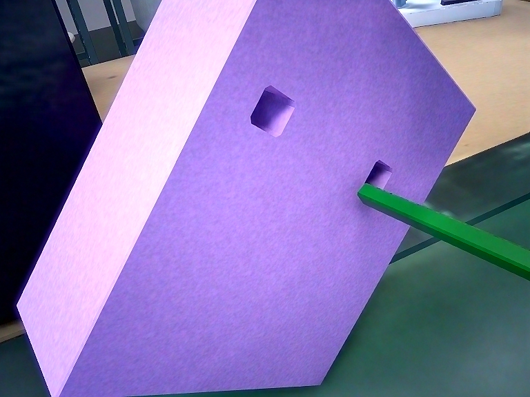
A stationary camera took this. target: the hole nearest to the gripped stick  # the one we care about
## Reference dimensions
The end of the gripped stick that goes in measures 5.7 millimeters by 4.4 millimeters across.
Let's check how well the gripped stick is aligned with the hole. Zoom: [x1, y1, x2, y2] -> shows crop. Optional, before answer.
[290, 50, 510, 270]
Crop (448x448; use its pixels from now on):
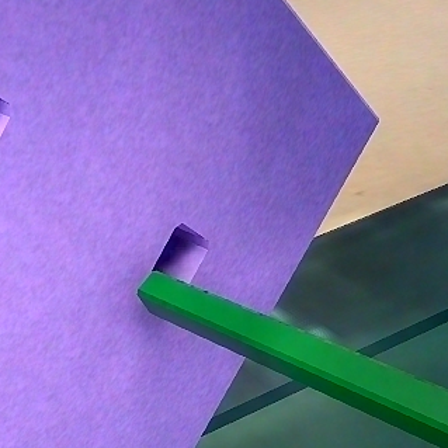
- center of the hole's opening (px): (180, 259)
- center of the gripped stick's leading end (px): (152, 291)
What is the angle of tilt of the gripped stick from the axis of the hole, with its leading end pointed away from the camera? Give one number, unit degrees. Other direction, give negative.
8
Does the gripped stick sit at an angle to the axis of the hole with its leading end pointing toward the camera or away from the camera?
away
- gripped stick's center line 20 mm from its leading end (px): (267, 341)
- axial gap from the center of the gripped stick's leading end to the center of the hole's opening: 3.0 mm
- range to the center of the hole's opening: 13.8 cm
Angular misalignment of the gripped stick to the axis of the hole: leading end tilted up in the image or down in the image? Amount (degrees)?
3° down
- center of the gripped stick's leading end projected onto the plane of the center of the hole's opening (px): (136, 283)
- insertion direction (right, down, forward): [-0.60, -0.39, 0.70]
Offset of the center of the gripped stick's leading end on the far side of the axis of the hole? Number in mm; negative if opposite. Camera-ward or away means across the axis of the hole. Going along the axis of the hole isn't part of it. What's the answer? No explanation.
-7.1
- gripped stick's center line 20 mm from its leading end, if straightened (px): (273, 354)
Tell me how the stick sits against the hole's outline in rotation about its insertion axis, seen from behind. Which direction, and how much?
Clockwise, 19 degrees
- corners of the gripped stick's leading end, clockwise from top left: (153, 267), (170, 292), (151, 315), (134, 291)
